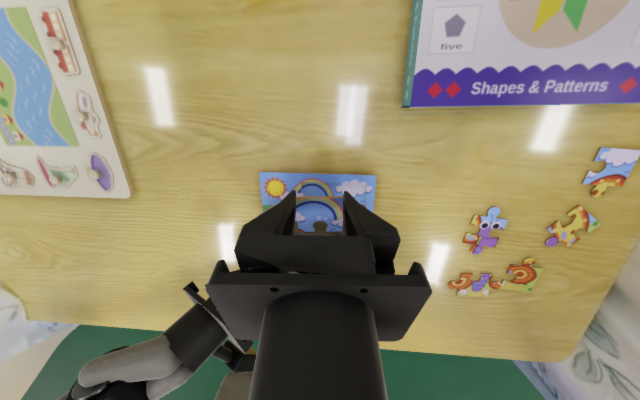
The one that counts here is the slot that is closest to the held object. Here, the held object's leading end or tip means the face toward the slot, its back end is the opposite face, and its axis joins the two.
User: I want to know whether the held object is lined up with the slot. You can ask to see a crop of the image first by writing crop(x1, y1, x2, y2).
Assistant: crop(210, 120, 390, 300)
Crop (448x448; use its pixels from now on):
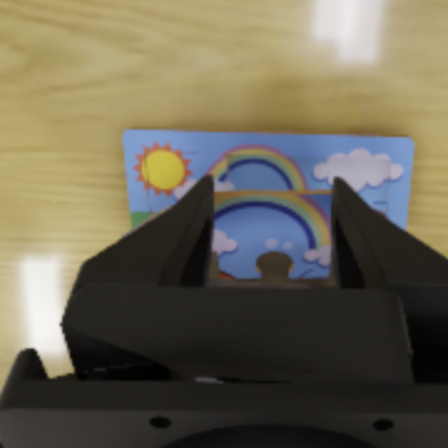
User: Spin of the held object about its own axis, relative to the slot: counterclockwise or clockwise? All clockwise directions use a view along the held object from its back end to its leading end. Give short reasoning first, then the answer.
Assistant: Across its leading end, its midline runs from (220, 276) to (328, 275)
Matched to the slot, that would run from (221, 272) to (328, 279)
So it's rolled about 6° counterclockwise
So: counterclockwise
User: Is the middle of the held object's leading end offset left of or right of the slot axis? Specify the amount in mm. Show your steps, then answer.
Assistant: Leading end at (274, 276), slot at (244, 284)
Gap along the axis ≈ 2.2 mm
Pushed straight in, it lands at (274, 280)
Its miss has a component of 30.4 px right
Scale that way ≈ 2.54 px/mm
Offset = 30.4 / 2.54 = 12.0 mm
So: right, 12.0 mm
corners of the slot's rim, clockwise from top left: (153, 274), (340, 287), (340, 296), (150, 282)
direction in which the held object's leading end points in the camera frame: [0.02, 0.77, 0.64]
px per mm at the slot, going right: 2.6
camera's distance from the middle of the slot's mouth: 22.6 cm
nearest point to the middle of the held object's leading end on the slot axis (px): (244, 280)
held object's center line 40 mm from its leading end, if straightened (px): (273, 196)
